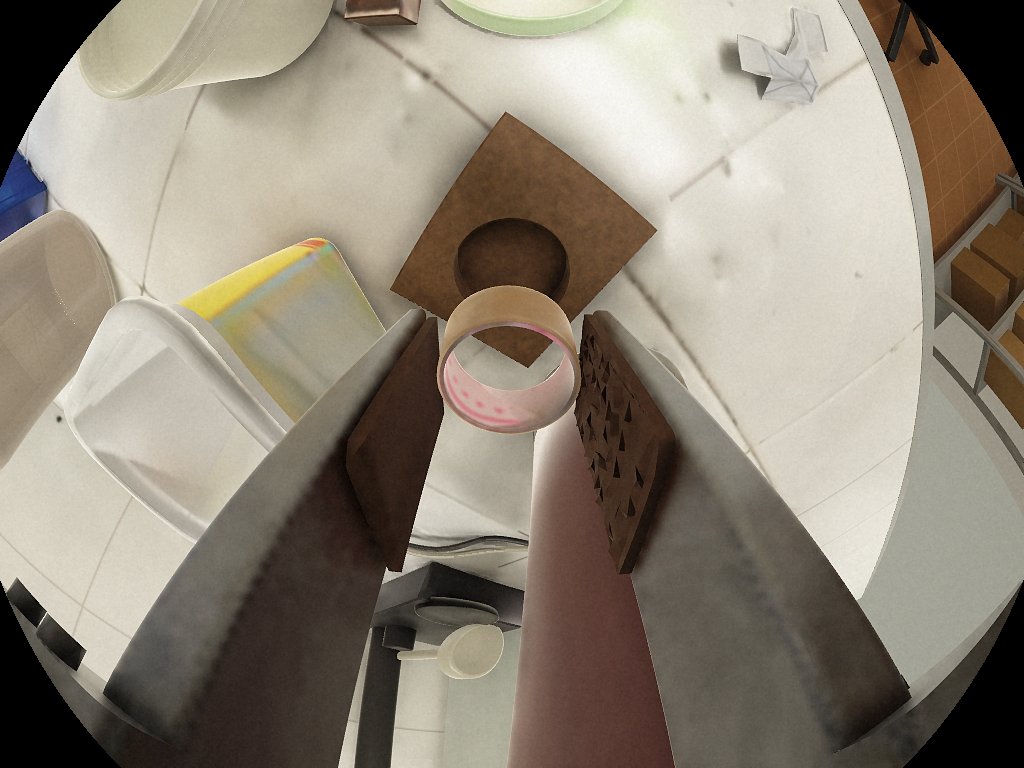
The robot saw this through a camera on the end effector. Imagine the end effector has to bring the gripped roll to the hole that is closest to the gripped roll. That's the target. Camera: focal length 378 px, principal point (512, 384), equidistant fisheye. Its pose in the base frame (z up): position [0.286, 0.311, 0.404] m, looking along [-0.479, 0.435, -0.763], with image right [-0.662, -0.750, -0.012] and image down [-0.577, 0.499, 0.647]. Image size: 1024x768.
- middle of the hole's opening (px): (511, 274)
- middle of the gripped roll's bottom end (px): (508, 345)
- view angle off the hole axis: 24°
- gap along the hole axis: 33.4 mm
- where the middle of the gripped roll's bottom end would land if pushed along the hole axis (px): (510, 286)
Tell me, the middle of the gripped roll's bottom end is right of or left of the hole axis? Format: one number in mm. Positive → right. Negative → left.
-0.1
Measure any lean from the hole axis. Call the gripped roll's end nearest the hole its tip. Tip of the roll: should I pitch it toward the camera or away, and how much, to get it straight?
Toward, 4°
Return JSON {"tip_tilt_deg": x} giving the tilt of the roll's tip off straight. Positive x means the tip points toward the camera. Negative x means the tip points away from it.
{"tip_tilt_deg": -4}
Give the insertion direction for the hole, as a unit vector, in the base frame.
[0.00, 0.00, -1.00]
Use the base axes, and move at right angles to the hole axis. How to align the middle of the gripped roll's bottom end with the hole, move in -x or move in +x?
+x
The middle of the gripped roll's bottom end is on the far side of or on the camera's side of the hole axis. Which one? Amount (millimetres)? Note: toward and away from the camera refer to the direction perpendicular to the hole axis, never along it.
far side, 4.3 mm
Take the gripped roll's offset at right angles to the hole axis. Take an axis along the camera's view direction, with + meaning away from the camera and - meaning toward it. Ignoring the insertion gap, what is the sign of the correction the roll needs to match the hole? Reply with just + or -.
-
